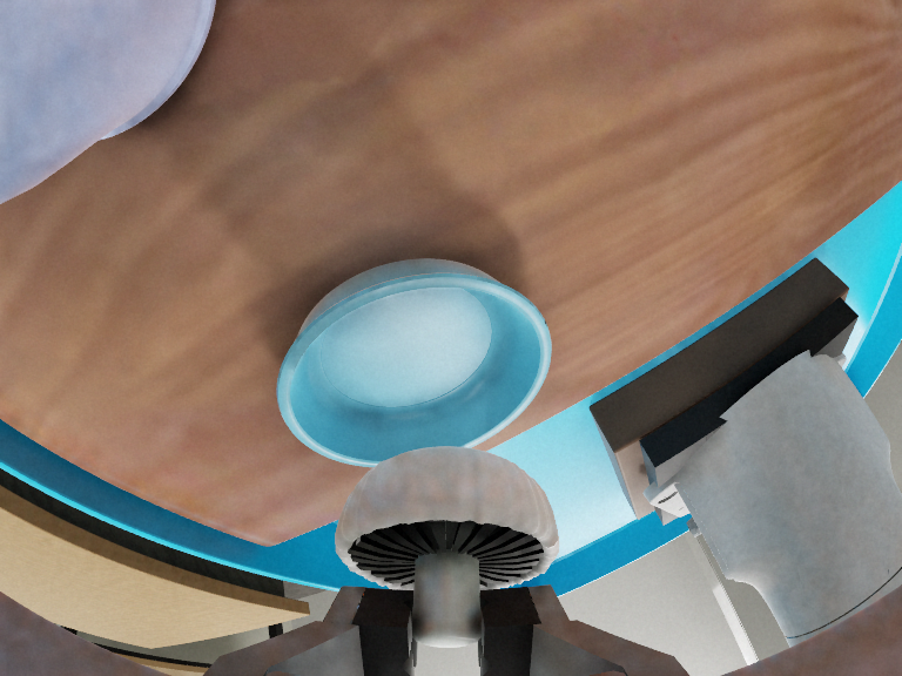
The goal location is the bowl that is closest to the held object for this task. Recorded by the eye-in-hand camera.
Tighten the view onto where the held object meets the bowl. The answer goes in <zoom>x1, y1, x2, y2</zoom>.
<zoom>220, 126, 770, 676</zoom>
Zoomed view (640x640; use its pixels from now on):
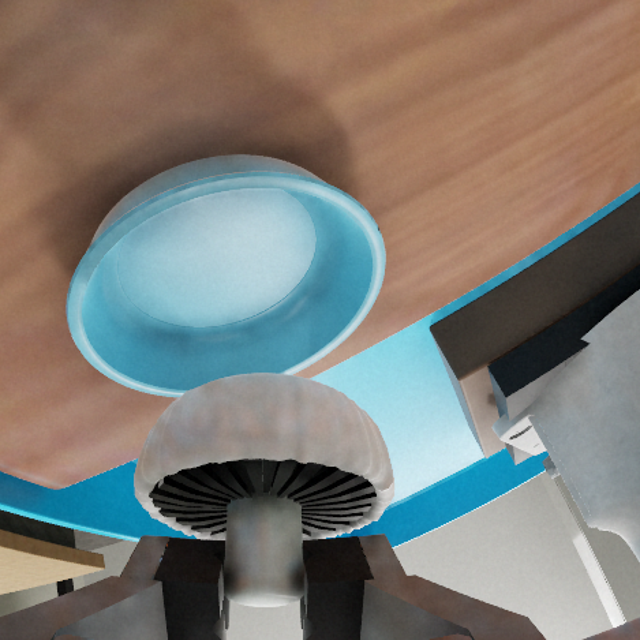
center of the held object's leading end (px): (264, 421)
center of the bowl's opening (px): (234, 312)
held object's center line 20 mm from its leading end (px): (264, 516)
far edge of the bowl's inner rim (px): (255, 384)
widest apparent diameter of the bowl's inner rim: 299 px
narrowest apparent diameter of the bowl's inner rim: 192 px
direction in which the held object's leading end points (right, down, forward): [0.00, -0.62, 0.78]
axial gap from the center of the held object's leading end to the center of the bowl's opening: 26.2 mm
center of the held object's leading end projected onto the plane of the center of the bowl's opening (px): (234, 319)
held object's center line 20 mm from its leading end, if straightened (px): (294, 515)
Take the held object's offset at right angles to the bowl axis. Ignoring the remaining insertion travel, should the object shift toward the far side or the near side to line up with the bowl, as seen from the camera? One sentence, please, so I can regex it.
It should shift toward the near side.
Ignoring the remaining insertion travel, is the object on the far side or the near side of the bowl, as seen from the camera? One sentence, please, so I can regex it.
It is on the far side.
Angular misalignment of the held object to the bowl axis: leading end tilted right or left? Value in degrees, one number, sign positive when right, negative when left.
15
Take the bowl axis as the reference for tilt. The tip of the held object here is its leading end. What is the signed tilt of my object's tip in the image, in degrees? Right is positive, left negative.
15°
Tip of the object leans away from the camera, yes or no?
Yes
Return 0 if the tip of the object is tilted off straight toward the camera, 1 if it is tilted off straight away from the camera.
1
